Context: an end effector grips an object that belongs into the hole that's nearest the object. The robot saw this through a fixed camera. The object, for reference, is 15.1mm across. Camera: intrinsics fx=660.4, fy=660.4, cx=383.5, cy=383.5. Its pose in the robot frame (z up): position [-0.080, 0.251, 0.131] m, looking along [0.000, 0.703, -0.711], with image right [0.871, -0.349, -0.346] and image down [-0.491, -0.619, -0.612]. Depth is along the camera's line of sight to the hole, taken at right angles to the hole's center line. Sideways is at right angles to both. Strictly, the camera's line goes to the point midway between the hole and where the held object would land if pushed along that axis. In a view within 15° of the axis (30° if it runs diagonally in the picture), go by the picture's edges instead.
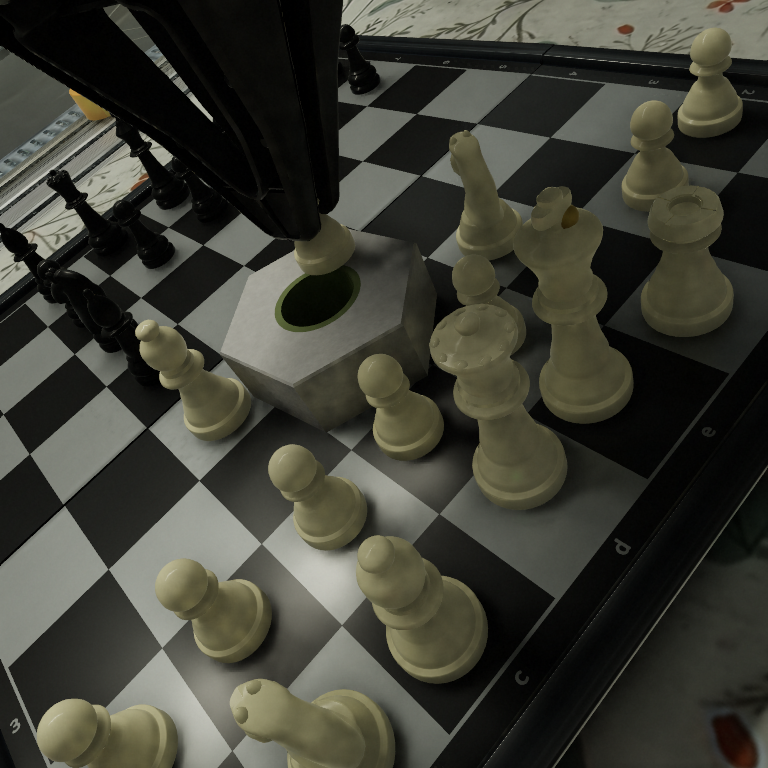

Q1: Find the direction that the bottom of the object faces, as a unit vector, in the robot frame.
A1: [0.00, 0.00, -1.00]
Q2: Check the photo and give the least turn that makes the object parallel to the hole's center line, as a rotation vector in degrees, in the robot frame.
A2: [0, 0, 0]
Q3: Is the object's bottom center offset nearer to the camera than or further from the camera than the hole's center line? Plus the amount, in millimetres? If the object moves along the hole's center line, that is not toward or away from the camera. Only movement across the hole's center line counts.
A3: Further, 13.1 mm
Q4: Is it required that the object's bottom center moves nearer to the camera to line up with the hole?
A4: Yes
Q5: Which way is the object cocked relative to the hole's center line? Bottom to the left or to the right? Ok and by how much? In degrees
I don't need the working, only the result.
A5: 0 degrees
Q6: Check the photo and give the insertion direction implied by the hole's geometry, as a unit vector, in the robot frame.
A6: [0.00, 0.00, -1.00]
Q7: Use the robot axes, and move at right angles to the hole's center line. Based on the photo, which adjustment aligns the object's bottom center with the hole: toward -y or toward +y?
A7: -y
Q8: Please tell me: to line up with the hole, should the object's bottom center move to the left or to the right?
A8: Left
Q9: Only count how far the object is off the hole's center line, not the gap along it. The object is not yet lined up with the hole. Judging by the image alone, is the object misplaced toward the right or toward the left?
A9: Toward the right
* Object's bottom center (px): (327, 254)
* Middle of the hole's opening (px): (317, 297)
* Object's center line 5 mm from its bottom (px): (319, 239)
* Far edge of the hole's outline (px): (306, 277)
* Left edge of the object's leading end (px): (301, 269)
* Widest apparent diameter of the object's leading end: 60 px
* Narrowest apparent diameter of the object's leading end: 34 px
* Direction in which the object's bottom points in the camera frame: [0.34, 0.62, 0.71]
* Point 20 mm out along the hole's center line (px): (277, 231)
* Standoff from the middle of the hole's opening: 0.0 mm
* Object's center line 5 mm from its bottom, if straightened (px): (319, 239)
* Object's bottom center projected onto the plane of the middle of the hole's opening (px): (327, 255)
